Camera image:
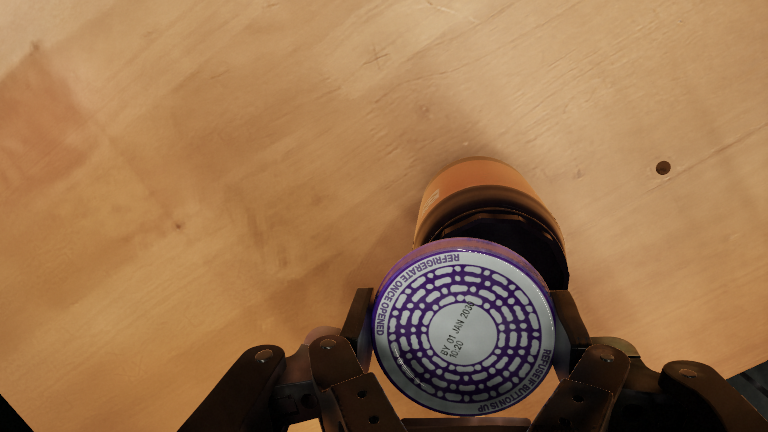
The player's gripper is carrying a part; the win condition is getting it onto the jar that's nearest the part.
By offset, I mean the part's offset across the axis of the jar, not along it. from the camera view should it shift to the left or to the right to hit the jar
to the right

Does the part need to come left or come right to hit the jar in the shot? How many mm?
Right, 14.0 mm

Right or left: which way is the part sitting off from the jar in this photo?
left

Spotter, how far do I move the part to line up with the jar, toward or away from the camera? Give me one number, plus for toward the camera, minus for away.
+2.8 mm
